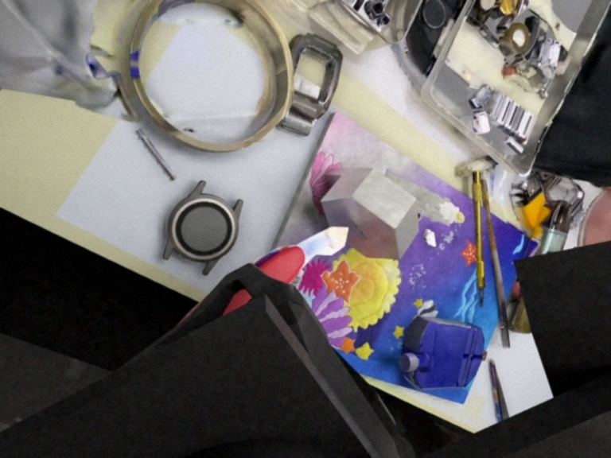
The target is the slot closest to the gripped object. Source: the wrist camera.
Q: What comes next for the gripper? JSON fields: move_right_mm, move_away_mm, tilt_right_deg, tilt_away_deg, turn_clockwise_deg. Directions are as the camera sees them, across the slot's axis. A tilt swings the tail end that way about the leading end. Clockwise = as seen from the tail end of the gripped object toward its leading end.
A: {"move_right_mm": 5.6, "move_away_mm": 2.4, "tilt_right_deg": 13, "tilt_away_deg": 2, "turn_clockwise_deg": 0}
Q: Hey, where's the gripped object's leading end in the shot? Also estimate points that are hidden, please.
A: (348, 227)
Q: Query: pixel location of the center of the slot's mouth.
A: (359, 230)
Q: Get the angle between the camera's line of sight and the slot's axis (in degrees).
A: 62.2
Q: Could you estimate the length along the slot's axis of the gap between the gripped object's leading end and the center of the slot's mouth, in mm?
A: 4
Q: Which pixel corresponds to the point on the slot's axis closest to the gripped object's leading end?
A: (355, 235)
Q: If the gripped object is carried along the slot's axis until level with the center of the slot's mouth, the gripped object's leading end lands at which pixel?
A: (352, 222)
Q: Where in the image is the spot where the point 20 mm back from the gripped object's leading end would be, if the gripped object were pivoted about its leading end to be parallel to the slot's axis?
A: (327, 254)
